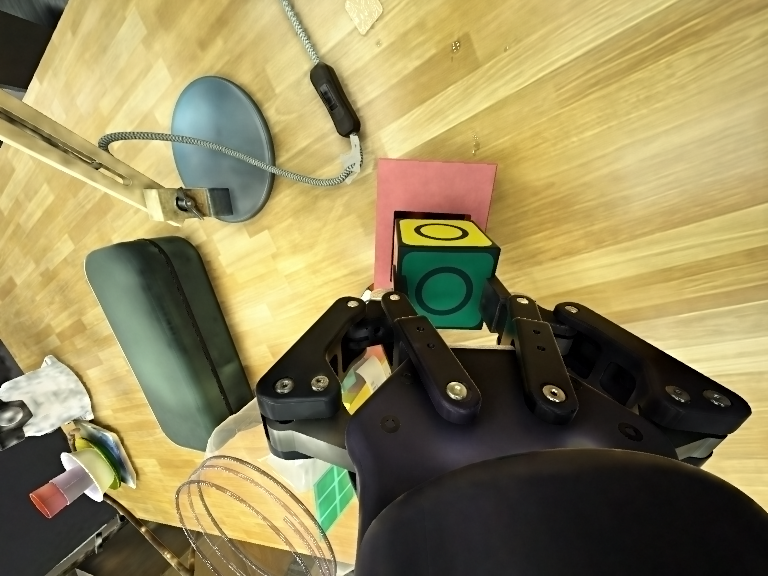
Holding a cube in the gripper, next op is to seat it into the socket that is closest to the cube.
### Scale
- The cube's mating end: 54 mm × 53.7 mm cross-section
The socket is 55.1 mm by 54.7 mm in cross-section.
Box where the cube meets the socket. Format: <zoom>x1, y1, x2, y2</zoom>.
<zoom>350, 180, 530, 360</zoom>
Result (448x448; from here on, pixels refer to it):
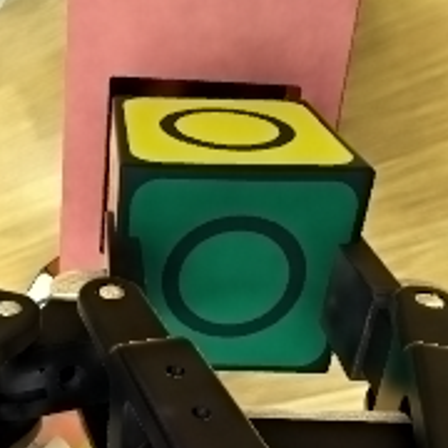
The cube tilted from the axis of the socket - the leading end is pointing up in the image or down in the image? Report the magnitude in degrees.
7° up
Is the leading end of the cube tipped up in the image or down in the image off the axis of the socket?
up
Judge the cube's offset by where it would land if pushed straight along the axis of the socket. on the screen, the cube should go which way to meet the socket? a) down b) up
b
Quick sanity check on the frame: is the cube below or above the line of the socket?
Below
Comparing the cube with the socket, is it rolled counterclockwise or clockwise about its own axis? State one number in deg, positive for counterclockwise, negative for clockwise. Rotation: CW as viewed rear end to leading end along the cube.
1
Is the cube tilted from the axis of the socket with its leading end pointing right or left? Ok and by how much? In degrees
3° left
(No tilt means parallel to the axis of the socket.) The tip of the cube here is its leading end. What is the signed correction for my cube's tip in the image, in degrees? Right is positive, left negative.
3°
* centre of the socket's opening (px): (195, 174)
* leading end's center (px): (200, 187)
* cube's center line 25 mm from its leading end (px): (213, 223)
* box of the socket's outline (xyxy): [99, 75, 303, 265]
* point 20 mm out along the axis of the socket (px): (201, 192)
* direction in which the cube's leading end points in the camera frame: [0.01, -0.48, 0.88]
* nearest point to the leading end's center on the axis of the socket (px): (197, 179)
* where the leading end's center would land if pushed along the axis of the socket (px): (198, 182)
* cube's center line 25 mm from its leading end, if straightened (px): (208, 211)
